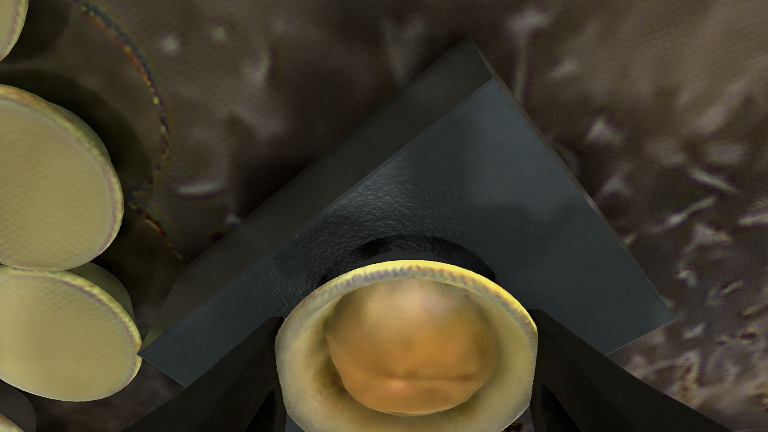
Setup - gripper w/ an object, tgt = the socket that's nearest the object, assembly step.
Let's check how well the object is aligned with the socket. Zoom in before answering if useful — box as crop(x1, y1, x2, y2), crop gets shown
crop(190, 32, 590, 432)
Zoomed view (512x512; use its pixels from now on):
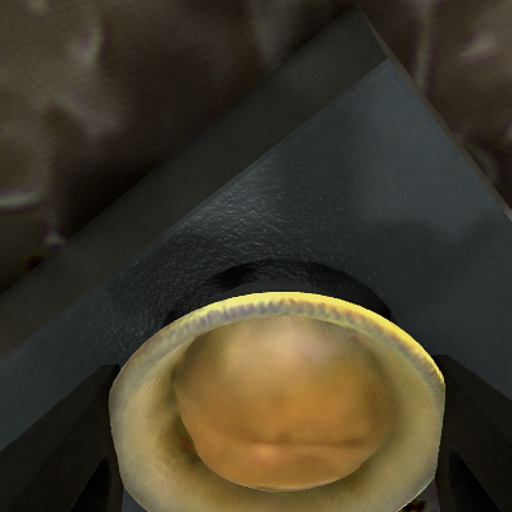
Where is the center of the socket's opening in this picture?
(278, 362)
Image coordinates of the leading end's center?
(274, 351)
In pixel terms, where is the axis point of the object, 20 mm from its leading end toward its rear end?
(277, 433)
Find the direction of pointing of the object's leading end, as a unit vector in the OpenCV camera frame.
[0.01, -0.50, 0.87]
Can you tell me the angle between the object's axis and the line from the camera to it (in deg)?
39°
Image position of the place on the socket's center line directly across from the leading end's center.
(279, 370)
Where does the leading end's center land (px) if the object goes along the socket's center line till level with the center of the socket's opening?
(274, 343)
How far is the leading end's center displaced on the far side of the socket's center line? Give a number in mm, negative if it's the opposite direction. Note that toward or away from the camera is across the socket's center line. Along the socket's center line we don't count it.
-5
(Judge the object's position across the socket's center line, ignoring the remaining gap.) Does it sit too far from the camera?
No.
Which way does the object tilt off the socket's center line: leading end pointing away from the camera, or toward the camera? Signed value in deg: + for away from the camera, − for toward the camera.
+1
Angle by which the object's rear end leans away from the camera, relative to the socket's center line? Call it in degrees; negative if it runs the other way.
-1
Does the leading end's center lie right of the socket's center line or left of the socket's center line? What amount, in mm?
left, 1 mm
